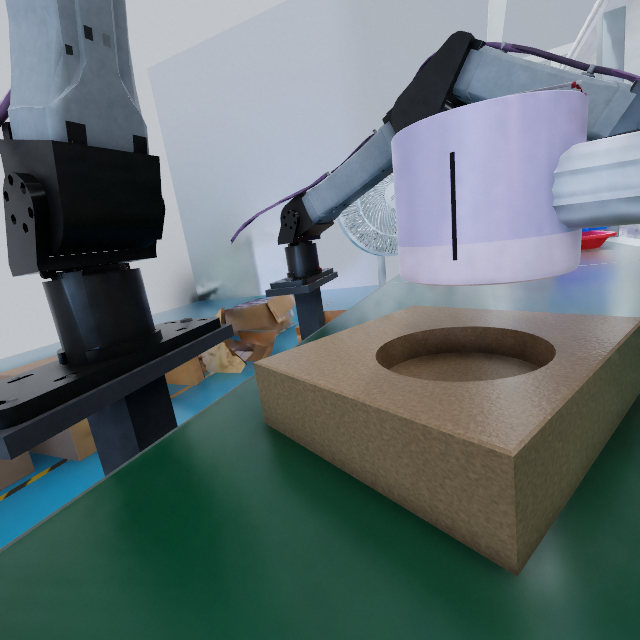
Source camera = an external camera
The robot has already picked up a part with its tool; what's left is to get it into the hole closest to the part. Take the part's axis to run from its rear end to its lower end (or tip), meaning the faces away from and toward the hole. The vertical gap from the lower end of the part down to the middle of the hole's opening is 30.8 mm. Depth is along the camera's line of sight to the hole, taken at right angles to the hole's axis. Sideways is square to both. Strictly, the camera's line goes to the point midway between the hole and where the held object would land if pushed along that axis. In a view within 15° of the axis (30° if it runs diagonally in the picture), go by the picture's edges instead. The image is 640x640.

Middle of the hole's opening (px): (457, 348)
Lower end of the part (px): (481, 272)
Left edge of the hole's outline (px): (377, 350)
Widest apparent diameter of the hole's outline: 180 px
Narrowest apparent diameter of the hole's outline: 55 px
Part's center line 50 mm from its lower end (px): (479, 137)
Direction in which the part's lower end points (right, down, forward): [0.12, 0.96, 0.24]
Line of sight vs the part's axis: 82 degrees
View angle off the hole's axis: 71 degrees
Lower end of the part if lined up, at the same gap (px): (452, 276)
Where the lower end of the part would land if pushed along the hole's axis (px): (484, 345)

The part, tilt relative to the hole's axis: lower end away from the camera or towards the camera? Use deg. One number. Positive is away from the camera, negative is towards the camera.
1

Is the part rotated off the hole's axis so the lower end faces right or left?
Left

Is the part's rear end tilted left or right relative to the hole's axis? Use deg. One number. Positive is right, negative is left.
2

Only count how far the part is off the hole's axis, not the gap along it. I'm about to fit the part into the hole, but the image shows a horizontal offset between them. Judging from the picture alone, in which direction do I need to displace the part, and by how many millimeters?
Left, 11 mm.
